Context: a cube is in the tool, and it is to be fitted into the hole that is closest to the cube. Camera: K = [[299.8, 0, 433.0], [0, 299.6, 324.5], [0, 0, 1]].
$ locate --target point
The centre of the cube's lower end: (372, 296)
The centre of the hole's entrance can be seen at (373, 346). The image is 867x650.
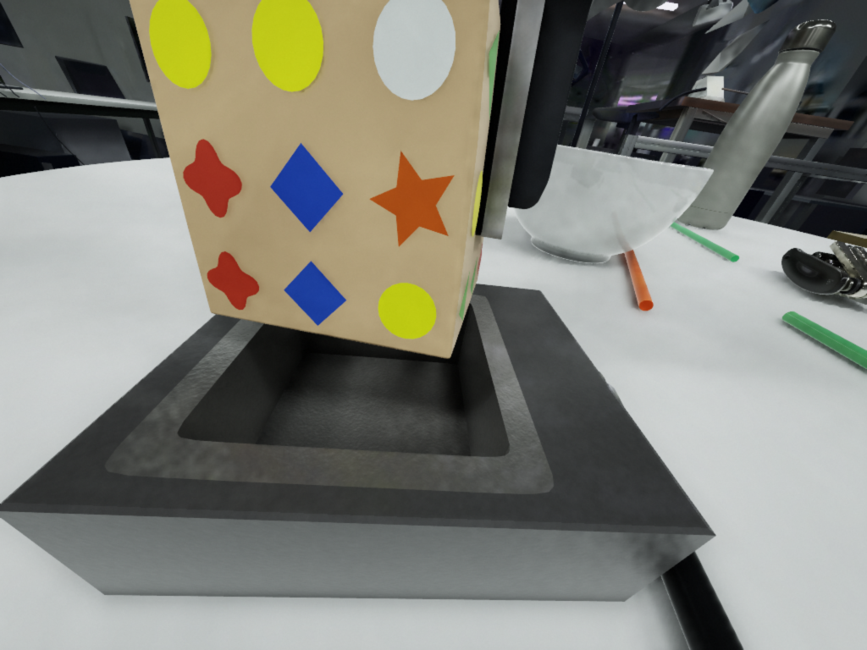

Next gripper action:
Swing the cube's back end 8 degrees nearer to the camera, pivoting on its leading end. Twist it 15 degrees anticlockwise, as seen from its back end. Move the cube 14.4 mm nearer to the camera. Then guide it straight in.
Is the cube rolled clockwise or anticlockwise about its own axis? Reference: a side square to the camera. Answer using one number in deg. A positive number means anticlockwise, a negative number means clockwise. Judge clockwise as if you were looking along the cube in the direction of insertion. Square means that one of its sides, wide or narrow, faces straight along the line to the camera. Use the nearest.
-23
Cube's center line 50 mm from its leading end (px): (373, 73)
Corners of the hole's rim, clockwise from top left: (296, 285), (471, 302), (513, 458), (167, 439)
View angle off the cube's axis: 69 degrees
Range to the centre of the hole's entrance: 7.8 cm
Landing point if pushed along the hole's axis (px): (372, 316)
